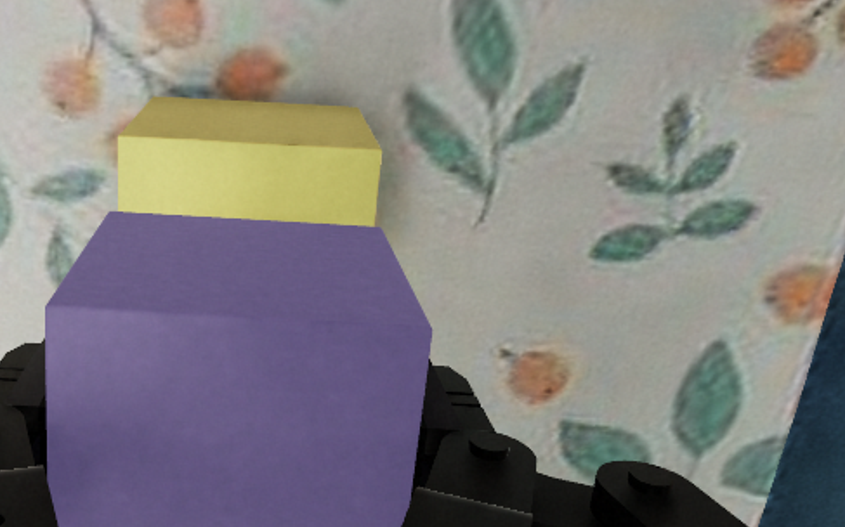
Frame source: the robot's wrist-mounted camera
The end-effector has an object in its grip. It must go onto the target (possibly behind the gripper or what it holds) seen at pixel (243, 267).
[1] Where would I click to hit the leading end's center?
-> (237, 344)
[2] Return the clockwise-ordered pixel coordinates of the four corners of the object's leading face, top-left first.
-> (108, 209), (382, 226), (355, 468), (105, 453)
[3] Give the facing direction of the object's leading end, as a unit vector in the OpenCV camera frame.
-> [0.02, -0.31, 0.95]
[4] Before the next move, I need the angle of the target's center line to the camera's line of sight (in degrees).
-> 20
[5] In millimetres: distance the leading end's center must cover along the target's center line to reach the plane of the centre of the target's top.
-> 75.0 mm
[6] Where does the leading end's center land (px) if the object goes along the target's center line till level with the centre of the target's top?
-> (248, 230)
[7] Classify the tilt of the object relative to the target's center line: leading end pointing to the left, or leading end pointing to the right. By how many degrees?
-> 1 degree left
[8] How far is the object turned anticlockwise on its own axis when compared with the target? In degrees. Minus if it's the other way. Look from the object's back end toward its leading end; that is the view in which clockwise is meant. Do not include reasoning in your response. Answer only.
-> 0
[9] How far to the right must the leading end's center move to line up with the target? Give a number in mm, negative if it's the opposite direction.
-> -0.5
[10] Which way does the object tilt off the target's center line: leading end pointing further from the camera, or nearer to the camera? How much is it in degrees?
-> 2 degrees further
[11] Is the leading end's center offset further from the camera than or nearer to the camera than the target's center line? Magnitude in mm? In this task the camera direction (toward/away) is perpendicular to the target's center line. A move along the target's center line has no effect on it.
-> 10.8 mm nearer
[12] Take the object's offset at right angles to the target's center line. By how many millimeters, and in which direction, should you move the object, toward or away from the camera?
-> 10.8 mm away from the camera
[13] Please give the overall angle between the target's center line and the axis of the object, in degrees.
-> 2
